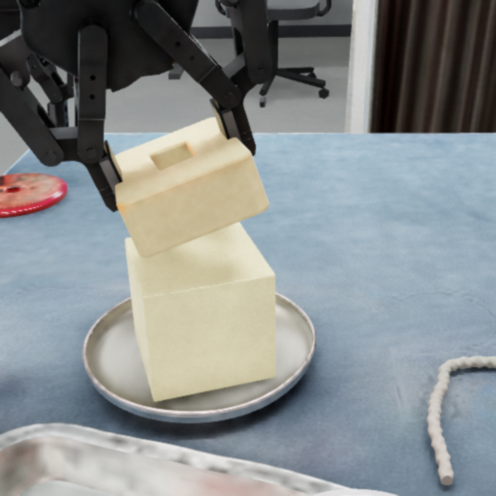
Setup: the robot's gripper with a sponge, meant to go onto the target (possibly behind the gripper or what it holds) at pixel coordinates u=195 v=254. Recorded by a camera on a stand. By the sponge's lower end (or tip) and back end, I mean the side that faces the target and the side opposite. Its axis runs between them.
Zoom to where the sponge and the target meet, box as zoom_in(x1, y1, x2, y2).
zoom_in(60, 50, 360, 350)
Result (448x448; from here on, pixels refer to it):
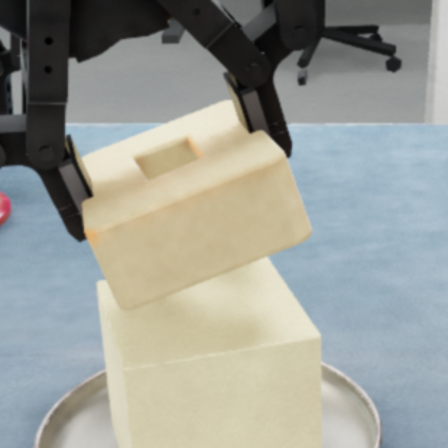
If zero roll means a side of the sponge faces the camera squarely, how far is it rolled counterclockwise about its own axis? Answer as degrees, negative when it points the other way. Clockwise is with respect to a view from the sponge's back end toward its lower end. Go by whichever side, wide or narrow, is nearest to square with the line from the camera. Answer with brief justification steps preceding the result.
Across its lower end, its midline runs from (113, 265) to (284, 196)
Square to the camera, that would run from (113, 265) to (284, 196)
So it's rolled about 0°
Final answer: 0
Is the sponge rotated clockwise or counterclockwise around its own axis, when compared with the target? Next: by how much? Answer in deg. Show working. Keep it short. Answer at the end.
Across its lower end, its midline runs from (113, 265) to (284, 196)
Matched to the target, that would run from (114, 267) to (282, 194)
So it's rolled about 4° clockwise
Final answer: Clockwise, 4°
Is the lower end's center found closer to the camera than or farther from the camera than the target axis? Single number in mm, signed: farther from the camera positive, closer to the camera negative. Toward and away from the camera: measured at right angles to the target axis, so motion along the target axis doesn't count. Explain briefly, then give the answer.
Lower end at (199, 231), target at (202, 305)
Gap along the axis ≈ 26.7 mm
Pushed straight on, it lands at (203, 296)
Its miss has a component of 9.7 px farther from the camera
Scale that way ≈ 1.23 px/mm
Offset = 9.7 / 1.23 = 7.9 mm
Final answer: 7.9
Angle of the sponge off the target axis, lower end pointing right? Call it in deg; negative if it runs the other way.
18
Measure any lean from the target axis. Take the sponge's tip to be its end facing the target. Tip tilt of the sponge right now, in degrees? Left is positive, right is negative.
-18°
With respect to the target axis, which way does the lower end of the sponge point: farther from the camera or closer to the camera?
Closer
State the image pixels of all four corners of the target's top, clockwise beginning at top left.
(94, 279), (267, 254), (323, 335), (122, 368)
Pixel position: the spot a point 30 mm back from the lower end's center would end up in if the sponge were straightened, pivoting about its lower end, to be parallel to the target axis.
(194, 152)
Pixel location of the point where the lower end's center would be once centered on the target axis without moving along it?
(198, 239)
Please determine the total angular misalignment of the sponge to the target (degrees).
18°
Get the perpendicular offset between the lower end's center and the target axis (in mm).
7.9 mm
